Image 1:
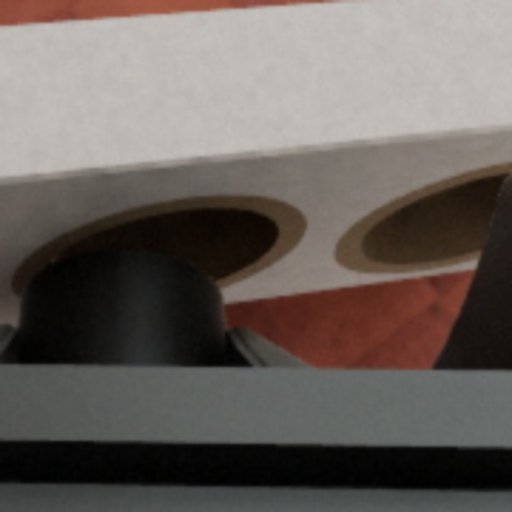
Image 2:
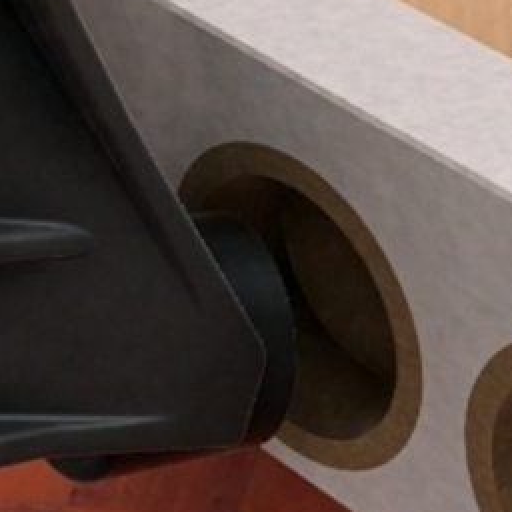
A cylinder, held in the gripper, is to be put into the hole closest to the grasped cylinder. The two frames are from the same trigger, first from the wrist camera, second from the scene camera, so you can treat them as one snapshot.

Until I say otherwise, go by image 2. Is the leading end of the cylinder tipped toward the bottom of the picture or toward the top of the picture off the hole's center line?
Down
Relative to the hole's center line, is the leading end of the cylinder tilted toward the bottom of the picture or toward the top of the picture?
Down
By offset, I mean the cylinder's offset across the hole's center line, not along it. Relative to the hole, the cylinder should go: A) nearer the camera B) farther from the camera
A
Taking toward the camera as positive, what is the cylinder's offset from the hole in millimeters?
-7.0 mm
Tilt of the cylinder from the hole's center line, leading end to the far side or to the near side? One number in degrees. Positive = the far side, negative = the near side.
-1
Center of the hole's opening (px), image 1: [160, 259]
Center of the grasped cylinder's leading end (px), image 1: [121, 303]
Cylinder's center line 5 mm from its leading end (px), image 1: [122, 338]
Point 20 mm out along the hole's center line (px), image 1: [193, 411]
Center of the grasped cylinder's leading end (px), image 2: [233, 329]
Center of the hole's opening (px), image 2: [291, 309]
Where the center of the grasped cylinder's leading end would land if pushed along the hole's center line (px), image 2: [258, 316]
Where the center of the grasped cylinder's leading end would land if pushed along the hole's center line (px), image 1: [116, 275]
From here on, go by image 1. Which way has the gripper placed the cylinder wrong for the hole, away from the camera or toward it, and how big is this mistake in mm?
Away from the camera, 2.6 mm.
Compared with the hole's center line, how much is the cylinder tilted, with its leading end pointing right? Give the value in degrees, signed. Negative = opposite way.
10
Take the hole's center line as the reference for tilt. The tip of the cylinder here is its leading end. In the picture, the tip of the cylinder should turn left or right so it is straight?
left
